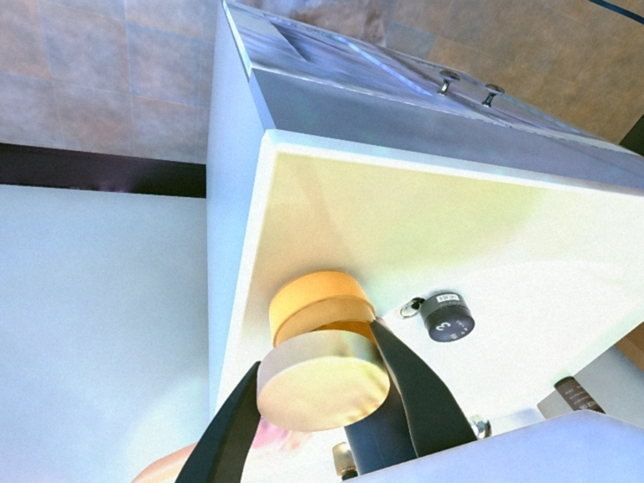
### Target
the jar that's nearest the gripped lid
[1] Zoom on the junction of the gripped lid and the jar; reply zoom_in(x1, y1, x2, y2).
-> zoom_in(160, 243, 400, 483)
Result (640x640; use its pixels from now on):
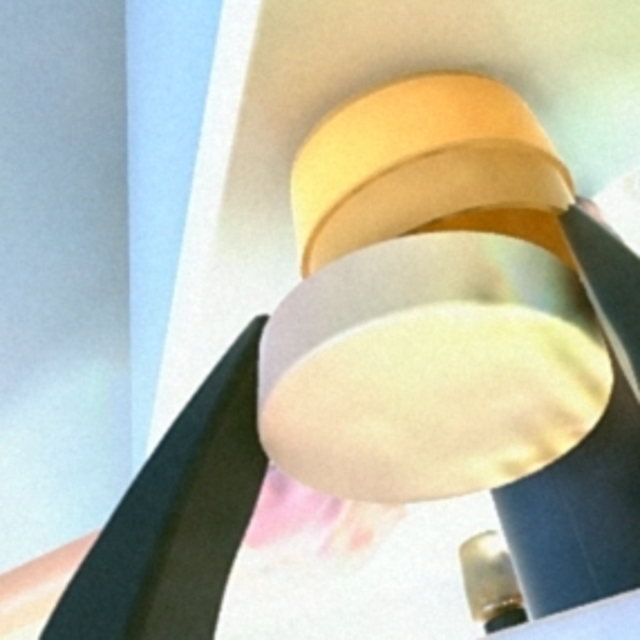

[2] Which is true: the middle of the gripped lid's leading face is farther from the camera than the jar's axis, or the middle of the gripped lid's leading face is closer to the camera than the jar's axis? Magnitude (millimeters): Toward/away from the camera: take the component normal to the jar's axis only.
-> Closer, 5 mm

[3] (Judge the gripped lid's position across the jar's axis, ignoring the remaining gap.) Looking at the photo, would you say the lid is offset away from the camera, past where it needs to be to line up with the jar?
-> No

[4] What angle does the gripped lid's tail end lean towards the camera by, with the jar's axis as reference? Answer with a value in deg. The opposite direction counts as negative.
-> +7.0

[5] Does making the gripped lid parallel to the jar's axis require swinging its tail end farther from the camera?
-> Yes

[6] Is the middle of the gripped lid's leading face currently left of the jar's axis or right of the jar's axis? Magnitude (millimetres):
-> Left, 11 mm

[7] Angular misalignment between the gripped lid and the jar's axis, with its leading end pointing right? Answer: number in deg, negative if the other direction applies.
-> +7.7

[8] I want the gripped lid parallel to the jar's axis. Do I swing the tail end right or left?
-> Right
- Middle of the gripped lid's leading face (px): [428, 341]
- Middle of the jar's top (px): [462, 292]
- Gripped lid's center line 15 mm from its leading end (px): [438, 406]
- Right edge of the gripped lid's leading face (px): [589, 301]
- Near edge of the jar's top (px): [439, 216]
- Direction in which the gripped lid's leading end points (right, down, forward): [-0.14, -0.58, 0.81]
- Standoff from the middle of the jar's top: 10 mm
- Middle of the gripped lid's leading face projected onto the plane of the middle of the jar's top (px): [415, 298]
